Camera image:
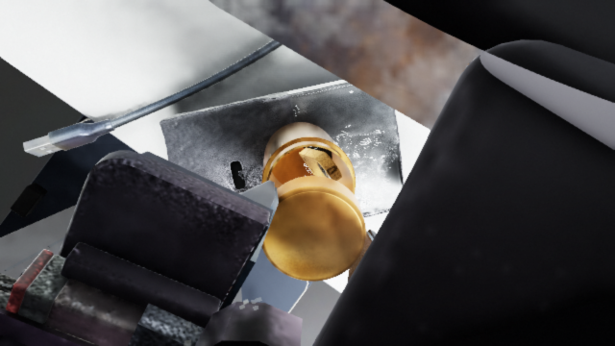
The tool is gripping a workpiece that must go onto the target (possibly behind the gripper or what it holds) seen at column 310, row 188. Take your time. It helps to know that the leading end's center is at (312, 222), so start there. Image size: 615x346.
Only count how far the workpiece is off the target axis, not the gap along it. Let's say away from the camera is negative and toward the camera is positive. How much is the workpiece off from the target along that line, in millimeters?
-9.7 mm

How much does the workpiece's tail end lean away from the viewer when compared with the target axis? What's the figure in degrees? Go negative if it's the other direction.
+8

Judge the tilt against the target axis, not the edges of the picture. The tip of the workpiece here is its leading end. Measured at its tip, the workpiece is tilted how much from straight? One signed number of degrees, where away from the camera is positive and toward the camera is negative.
-8°

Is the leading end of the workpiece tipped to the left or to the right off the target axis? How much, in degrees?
7° right

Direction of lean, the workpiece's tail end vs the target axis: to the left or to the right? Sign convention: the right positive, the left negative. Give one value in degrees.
-7

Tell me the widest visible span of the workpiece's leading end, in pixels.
101

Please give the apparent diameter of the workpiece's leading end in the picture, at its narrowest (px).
90

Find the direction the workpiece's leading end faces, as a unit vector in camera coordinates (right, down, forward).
[0.00, -0.36, 0.93]

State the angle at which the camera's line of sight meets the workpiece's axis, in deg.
27

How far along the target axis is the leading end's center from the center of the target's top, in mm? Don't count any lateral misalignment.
Can't tell exactly from nearly end-on: about 0 to 13 mm. A look from the side would settle it.

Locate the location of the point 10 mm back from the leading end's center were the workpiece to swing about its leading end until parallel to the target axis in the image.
(315, 231)

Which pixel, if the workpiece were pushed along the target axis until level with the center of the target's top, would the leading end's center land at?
(311, 217)
